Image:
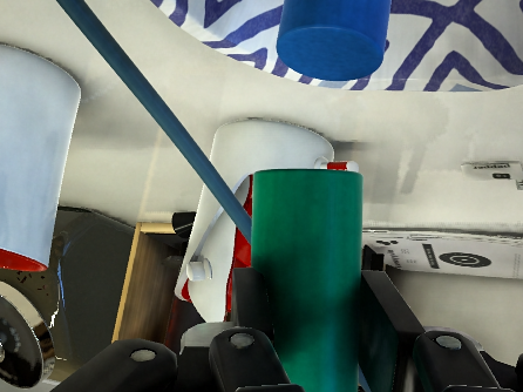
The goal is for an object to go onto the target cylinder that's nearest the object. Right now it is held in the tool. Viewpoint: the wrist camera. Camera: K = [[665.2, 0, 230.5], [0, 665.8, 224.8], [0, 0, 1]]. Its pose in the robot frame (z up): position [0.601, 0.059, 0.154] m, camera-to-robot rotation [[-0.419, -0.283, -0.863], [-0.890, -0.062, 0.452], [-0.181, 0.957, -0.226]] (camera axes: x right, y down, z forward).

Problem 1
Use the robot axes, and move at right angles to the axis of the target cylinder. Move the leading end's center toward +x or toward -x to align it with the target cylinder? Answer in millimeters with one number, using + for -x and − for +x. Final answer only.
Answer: 1.9
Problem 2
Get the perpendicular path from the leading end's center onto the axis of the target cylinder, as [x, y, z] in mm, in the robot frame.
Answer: [-1.9, 0.3, 0.0]
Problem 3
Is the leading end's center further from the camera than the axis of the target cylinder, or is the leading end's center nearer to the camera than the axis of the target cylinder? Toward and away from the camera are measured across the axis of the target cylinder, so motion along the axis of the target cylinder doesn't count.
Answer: Nearer
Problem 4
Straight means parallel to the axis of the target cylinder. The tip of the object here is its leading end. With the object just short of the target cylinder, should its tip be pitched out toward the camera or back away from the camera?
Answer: Back away from the camera
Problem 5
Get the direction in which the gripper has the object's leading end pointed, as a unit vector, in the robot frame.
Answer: [0.28, 0.04, -0.96]
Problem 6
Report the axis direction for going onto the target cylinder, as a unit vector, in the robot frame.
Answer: [0.00, 0.00, -1.00]
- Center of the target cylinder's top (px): (328, 57)
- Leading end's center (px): (307, 172)
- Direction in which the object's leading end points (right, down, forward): [0.03, -1.00, -0.01]
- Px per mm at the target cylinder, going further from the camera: 1.8
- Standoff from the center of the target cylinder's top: 34.0 mm
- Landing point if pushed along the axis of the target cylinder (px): (327, 54)
